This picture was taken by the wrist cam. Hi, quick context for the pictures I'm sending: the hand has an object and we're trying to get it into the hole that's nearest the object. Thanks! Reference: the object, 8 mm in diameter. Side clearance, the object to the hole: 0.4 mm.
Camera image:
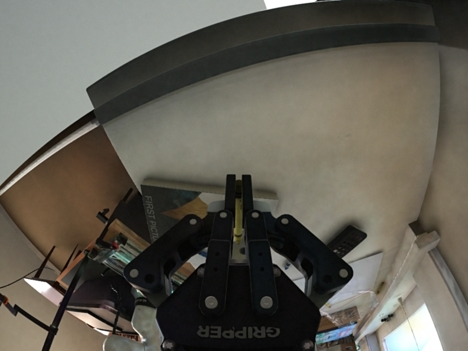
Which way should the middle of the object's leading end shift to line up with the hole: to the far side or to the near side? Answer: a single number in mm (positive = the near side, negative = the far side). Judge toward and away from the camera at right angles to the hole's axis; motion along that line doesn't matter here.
6.9

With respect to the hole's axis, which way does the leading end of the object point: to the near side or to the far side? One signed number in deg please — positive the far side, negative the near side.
7

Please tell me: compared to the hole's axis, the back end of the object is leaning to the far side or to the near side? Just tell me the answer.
near side

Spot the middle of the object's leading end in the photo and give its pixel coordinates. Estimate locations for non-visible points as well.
(238, 244)

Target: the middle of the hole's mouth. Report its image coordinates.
(244, 250)

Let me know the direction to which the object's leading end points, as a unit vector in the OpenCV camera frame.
[0.01, 0.77, 0.63]

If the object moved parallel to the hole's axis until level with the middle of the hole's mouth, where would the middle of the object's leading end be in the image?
(238, 245)

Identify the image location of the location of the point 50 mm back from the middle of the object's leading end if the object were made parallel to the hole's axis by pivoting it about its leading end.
(238, 210)
